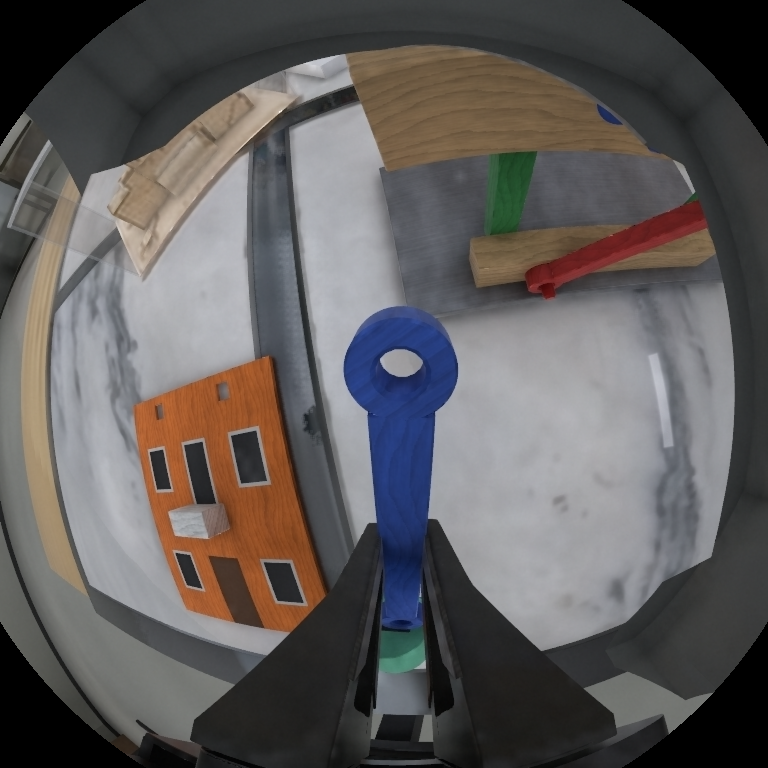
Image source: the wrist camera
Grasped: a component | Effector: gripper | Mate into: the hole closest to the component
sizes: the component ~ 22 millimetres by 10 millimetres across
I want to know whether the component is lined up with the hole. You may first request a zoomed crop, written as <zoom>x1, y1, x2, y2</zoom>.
<zoom>330, 530, 470, 670</zoom>
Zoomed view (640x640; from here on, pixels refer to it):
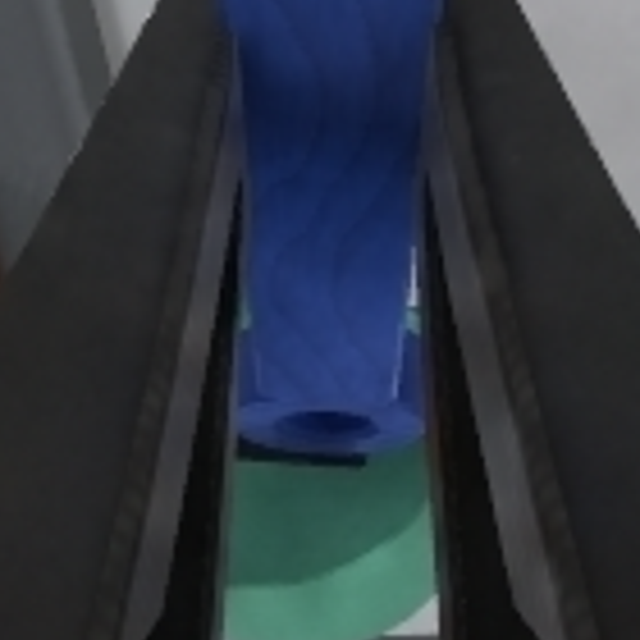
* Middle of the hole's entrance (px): [263, 417]
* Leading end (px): [328, 417]
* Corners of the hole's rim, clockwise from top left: [177, 371], [365, 384], [353, 463], [160, 446]
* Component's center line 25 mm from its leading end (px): [329, 342]
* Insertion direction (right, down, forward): [0.16, 0.91, 0.39]
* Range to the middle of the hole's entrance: 18.2 cm
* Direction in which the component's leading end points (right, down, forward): [0.04, 0.89, 0.46]
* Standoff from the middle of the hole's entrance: 3.0 mm
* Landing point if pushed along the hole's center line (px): [331, 426]
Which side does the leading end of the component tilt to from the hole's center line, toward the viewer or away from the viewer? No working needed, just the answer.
Away
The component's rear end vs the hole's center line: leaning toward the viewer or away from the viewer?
Toward
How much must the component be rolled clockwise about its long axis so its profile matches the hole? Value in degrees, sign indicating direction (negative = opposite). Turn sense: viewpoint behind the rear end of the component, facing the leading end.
5
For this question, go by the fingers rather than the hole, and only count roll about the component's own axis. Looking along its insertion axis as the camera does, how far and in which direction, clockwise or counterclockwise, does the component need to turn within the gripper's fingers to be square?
It needs to turn 3° counterclockwise in the fingers.
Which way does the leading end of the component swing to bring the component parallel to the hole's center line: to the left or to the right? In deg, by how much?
5° right
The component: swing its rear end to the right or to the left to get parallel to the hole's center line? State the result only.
Left
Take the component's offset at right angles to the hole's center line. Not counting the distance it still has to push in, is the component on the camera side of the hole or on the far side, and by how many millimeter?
On the camera side, 4.2 mm.
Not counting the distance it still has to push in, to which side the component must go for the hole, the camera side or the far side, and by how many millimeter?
To the far side, 4.2 mm.
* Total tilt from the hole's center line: 8°
